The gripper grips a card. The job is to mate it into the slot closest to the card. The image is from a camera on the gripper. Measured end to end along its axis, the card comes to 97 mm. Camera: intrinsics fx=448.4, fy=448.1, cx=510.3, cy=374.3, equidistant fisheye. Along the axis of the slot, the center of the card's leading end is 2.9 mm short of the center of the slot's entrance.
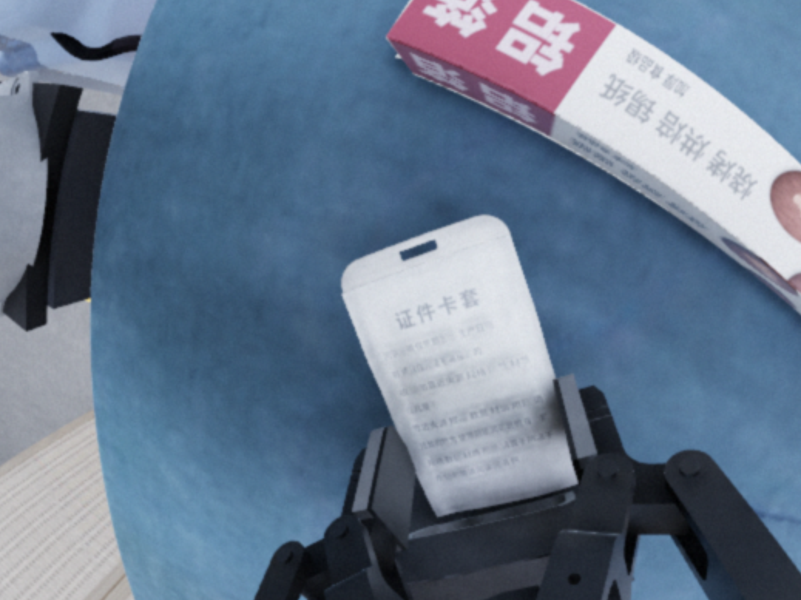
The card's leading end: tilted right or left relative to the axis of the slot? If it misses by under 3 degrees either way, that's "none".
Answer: none
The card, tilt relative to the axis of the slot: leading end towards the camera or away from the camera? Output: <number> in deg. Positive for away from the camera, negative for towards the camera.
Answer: -1
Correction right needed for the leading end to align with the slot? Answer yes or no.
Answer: No
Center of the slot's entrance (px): x=486, y=518
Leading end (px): x=509, y=501
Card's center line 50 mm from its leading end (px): x=461, y=376
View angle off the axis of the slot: 57 degrees
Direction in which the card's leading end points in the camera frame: [0.31, 0.91, 0.28]
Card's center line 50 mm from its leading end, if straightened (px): x=459, y=377
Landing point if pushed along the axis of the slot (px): x=511, y=507
